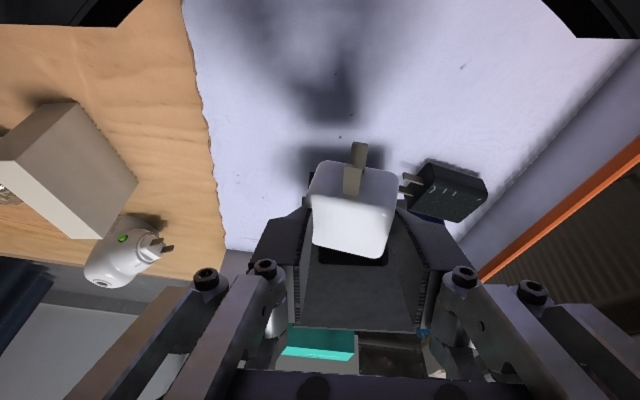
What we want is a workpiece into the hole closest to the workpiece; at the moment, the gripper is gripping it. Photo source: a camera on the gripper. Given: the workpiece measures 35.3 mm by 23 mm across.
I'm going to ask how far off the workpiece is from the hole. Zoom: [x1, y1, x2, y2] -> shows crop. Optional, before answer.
[240, 100, 440, 300]
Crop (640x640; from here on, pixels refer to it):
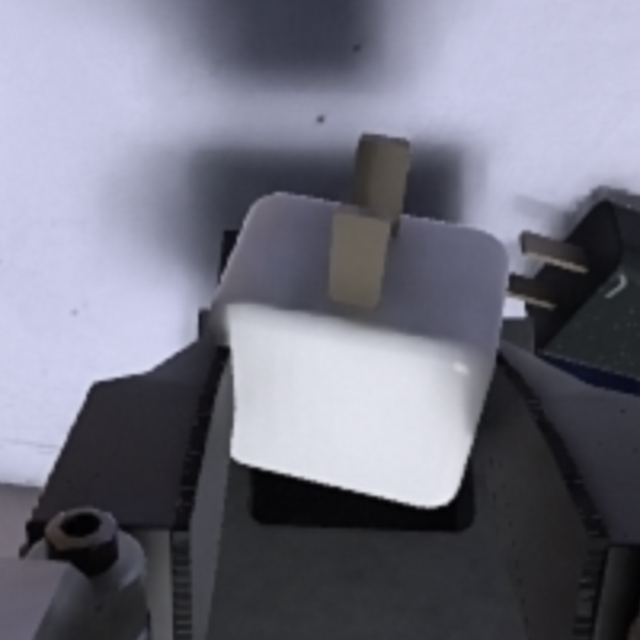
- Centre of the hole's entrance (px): [360, 454]
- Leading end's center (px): [347, 429]
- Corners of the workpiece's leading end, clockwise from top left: [267, 354], [460, 396], [438, 515], [228, 464]
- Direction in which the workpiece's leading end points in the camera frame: [0.02, 0.63, 0.78]
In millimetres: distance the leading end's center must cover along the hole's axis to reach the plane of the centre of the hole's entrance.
Unclear from nearly end-on: roughly 6 to 23 mm. A look from the side would help.
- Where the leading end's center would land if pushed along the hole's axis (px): [343, 450]
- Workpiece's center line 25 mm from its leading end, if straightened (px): [357, 377]
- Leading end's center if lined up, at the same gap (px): [366, 434]
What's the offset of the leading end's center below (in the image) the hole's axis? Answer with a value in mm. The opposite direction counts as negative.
-0.7
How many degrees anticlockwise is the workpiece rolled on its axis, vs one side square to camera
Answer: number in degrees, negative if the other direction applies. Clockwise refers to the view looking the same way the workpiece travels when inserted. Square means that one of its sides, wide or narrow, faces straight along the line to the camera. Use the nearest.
-7.6
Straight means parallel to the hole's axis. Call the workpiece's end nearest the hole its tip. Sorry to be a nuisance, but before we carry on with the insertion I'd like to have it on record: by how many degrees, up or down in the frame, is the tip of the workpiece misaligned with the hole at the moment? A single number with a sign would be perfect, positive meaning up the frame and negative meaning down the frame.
-16.7°
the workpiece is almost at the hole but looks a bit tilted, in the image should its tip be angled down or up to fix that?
its tip should be angled up.
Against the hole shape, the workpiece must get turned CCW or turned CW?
CCW
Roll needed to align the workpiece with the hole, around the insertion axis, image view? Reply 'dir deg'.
ccw 13.0
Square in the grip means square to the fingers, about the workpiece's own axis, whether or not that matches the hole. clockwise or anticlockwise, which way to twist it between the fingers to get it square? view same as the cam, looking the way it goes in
anticlockwise
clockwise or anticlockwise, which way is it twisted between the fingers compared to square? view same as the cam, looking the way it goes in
clockwise
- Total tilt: 16.7 degrees
